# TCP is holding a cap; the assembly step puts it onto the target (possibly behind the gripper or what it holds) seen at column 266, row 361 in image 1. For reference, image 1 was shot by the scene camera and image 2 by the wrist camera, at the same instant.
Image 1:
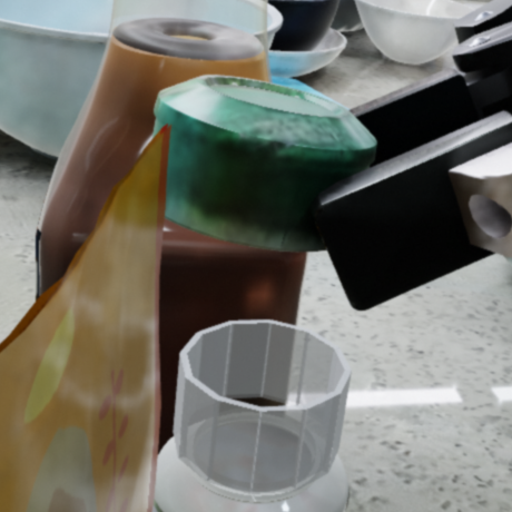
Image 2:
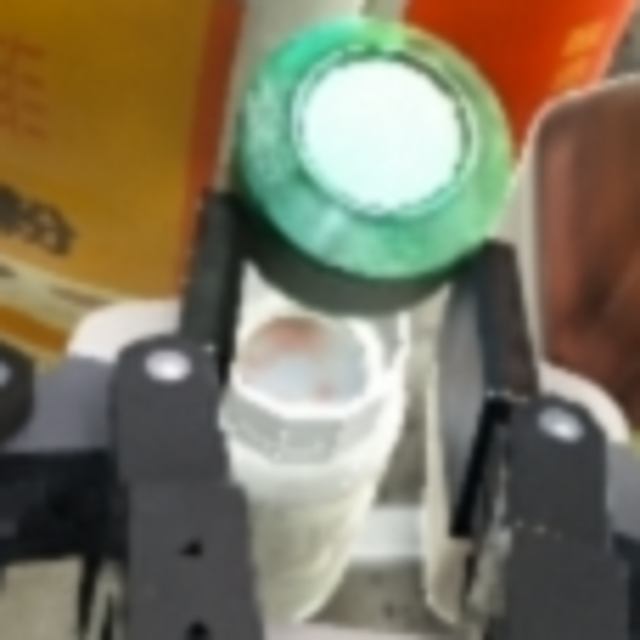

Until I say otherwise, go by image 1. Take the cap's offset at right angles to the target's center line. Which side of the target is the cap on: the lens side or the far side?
the far side
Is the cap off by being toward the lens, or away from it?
Away from the lens, 1.4 mm.
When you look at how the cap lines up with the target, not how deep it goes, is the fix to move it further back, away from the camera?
No
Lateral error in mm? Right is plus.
-6.7 mm
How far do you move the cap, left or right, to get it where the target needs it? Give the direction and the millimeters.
6.7 mm right
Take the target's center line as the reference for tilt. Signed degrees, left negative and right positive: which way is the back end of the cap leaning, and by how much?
+5.2°
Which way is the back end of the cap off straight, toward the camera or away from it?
Away from the camera, by 5.6°.
